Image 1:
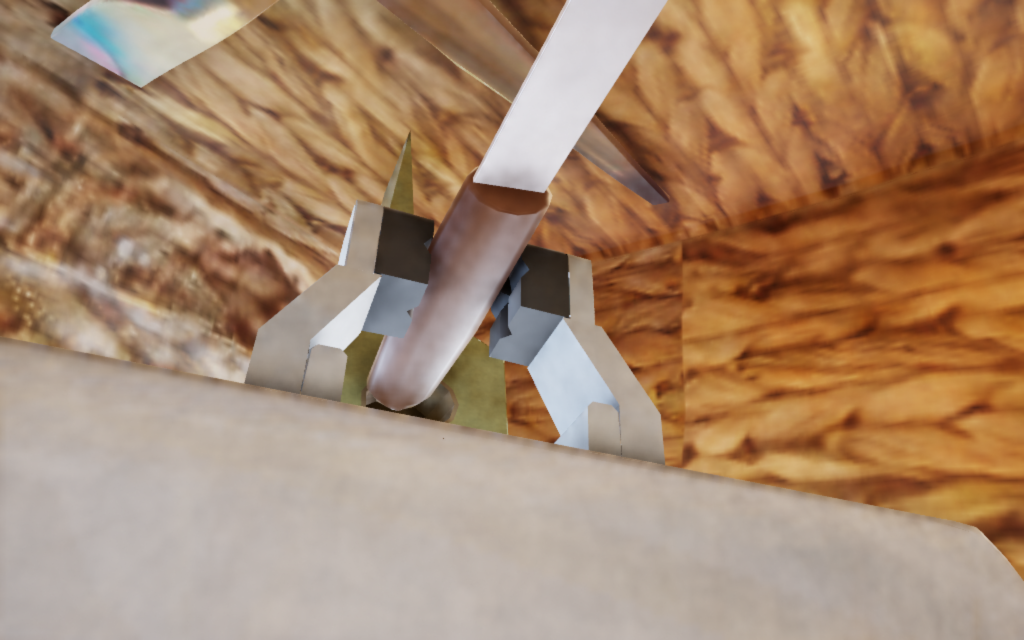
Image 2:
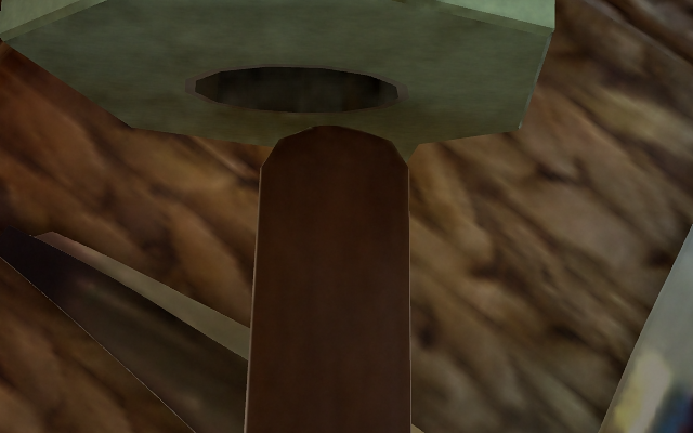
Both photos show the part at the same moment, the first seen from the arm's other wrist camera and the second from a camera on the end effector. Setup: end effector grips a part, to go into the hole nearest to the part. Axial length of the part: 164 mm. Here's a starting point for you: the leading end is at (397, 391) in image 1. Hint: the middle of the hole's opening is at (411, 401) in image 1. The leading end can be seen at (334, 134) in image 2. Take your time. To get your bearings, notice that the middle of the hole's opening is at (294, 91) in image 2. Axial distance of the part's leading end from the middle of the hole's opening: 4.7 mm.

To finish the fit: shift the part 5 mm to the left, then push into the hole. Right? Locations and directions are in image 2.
No. Tilt the part's tail end 3.9° nearer to the camera, pivoting on its leading end. Then make that move, and slide it straight in.
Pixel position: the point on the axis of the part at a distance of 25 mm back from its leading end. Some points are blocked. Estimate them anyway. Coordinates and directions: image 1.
(421, 348)
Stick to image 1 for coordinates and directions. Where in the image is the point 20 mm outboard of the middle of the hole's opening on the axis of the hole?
(431, 375)
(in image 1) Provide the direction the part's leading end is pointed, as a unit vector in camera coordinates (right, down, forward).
[-0.33, 0.46, 0.82]
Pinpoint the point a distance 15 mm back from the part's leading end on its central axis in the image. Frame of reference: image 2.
(330, 270)
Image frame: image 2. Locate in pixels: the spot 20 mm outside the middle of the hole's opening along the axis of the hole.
(283, 270)
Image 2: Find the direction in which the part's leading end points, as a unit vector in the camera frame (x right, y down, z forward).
[0.03, -1.00, 0.09]
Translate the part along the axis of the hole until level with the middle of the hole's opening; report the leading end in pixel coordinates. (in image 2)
(336, 94)
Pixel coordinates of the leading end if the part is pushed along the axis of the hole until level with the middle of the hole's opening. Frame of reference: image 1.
(393, 397)
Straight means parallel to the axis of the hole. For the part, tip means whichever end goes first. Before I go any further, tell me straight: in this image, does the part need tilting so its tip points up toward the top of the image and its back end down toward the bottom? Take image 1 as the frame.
Yes
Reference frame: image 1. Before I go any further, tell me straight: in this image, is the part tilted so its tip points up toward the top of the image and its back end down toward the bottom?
No
